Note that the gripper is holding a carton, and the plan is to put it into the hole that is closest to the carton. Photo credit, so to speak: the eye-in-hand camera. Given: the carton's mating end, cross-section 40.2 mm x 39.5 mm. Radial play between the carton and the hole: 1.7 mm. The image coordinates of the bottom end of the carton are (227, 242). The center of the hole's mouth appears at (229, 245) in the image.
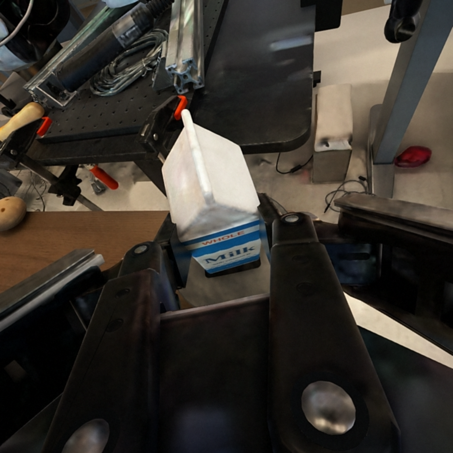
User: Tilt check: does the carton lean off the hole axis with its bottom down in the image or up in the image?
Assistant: Up
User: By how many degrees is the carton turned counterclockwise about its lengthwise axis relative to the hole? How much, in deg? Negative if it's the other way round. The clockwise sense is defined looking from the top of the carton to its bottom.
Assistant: 7
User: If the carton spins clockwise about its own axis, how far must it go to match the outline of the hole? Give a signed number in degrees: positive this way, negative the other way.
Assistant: 7
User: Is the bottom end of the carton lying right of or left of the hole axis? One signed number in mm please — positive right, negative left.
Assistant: 0.1
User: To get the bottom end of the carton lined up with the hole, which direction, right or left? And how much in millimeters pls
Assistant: Left, 0.1 mm
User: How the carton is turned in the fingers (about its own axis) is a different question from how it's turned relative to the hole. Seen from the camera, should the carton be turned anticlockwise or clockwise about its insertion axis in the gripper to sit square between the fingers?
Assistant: Clockwise
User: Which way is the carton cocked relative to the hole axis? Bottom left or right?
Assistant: Left
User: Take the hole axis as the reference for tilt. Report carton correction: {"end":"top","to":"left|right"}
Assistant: {"end":"top","to":"left"}
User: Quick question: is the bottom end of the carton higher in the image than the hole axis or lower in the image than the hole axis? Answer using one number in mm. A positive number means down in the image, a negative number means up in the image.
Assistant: -0.5
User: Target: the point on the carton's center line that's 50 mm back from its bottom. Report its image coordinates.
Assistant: (217, 214)
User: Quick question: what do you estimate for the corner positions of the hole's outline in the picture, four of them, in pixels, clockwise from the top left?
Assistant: (201, 227), (252, 214), (262, 267), (205, 279)
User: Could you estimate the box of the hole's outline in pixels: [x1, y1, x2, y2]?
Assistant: [201, 214, 262, 279]
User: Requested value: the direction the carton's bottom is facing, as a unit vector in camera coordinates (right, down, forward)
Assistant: [0.11, 0.36, 0.93]
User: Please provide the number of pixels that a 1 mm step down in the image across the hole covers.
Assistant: 1.2
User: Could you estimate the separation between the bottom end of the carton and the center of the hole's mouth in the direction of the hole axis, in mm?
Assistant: 6.3 mm
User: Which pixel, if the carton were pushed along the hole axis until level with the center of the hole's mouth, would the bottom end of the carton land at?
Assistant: (229, 245)
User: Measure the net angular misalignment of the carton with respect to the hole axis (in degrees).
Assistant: 12 deg
